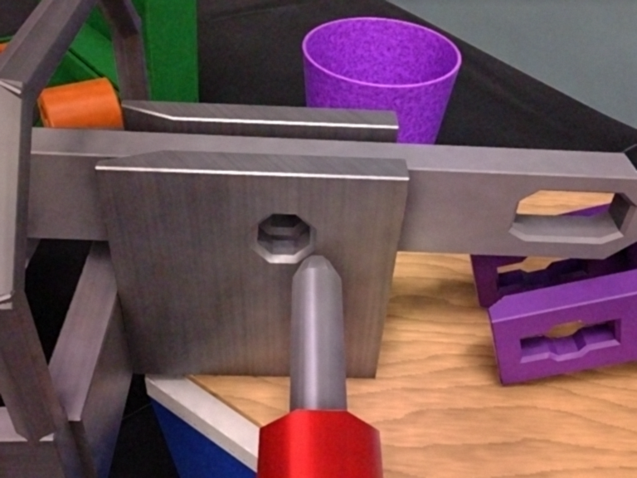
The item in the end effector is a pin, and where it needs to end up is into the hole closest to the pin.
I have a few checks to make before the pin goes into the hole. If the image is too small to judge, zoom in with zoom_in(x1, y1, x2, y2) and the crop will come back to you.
zoom_in(160, 130, 400, 370)
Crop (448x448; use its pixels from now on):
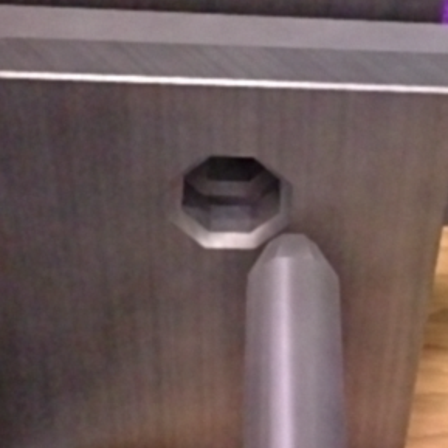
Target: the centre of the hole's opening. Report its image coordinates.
(231, 201)
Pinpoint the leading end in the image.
(291, 247)
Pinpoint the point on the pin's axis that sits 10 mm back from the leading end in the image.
(292, 332)
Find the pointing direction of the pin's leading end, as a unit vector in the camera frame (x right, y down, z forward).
[-0.01, -0.70, 0.71]
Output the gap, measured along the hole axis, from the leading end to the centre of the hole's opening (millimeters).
3.0
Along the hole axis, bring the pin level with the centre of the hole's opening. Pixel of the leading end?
(291, 226)
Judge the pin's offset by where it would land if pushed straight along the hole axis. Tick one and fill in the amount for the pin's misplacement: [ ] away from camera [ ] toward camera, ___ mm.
Away from camera, 2.9 mm
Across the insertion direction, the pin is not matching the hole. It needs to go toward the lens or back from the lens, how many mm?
Toward the lens, 2.9 mm.
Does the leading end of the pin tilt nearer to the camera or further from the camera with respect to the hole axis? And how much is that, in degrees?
4.1° nearer
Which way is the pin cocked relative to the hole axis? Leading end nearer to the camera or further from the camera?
Nearer
